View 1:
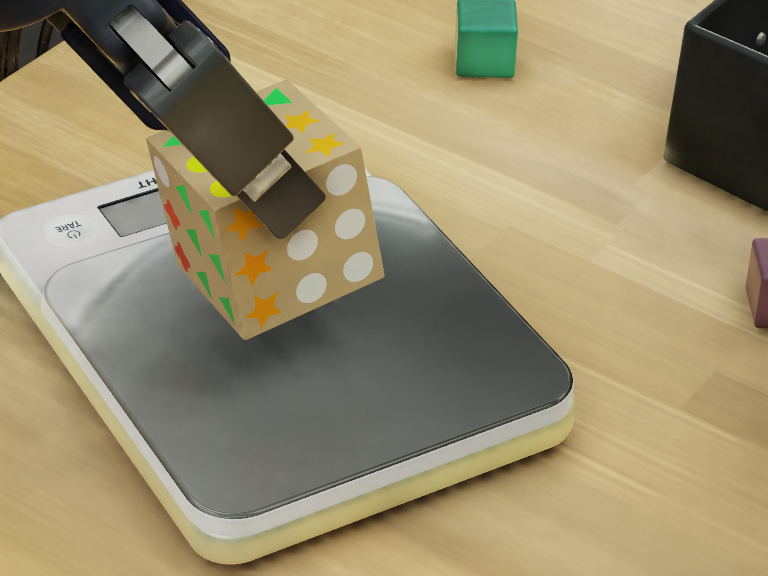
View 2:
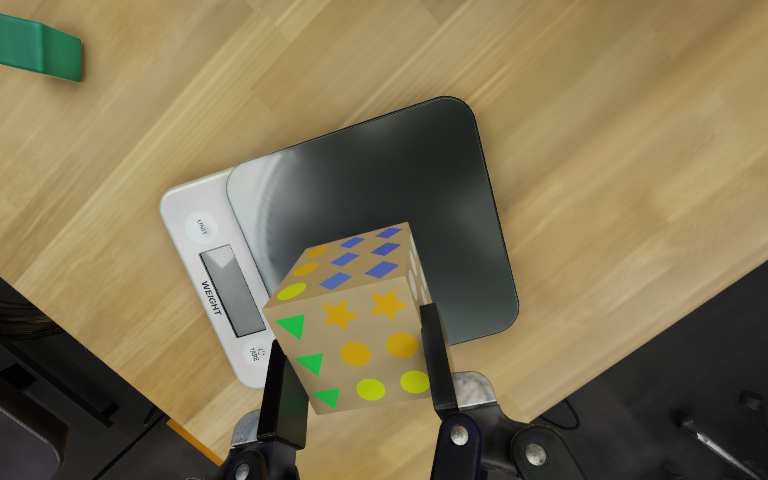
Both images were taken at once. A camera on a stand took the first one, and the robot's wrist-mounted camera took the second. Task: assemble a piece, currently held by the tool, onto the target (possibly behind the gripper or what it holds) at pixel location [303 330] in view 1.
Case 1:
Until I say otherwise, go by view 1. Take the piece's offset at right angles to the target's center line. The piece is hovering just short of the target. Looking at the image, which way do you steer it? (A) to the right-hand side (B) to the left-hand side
A
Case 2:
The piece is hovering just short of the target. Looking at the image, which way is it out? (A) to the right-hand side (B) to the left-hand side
B
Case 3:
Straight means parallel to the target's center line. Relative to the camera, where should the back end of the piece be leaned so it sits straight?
Toward the camera
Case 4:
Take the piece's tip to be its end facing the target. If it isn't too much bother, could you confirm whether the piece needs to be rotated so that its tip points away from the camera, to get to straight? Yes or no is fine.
Yes
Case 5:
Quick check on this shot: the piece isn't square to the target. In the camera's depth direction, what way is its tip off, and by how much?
Toward the camera, 2°
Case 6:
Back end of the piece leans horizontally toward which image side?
Left
